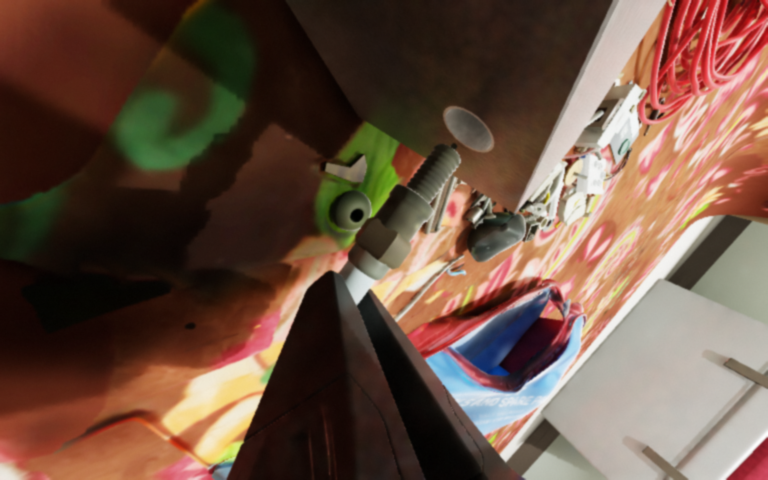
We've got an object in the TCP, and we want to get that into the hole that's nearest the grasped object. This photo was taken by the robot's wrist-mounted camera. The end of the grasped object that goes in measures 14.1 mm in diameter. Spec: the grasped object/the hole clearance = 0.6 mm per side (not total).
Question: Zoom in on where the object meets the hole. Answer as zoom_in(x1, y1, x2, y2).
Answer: zoom_in(330, 40, 570, 280)
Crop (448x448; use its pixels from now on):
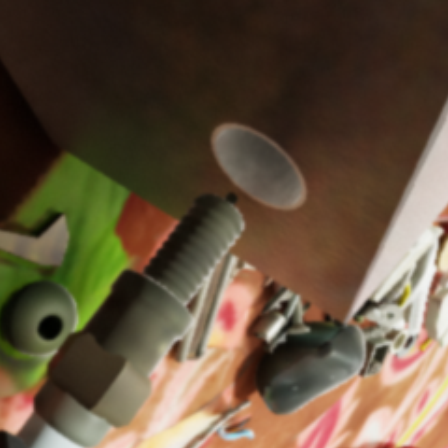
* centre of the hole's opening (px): (256, 169)
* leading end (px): (233, 195)
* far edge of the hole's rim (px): (241, 187)
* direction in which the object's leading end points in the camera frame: [0.59, -0.81, 0.01]
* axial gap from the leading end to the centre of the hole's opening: 3 mm
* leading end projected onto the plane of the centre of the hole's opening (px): (245, 181)
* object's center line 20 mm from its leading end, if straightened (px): (153, 292)
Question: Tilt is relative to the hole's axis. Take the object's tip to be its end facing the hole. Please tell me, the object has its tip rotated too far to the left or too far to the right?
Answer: Too far to the left.
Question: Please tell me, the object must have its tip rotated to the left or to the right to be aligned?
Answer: To the right.
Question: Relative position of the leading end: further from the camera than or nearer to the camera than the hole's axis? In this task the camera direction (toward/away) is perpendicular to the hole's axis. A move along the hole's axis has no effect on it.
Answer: further
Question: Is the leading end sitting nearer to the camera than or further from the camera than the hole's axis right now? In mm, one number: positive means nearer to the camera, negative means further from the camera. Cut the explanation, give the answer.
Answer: -5
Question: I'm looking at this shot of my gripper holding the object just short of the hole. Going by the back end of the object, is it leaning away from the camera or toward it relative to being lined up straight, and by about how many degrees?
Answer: Toward the camera, 3.0°
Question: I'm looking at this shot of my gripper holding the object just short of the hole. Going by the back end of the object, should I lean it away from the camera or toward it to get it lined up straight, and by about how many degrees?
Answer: Away from the camera, 3.0°
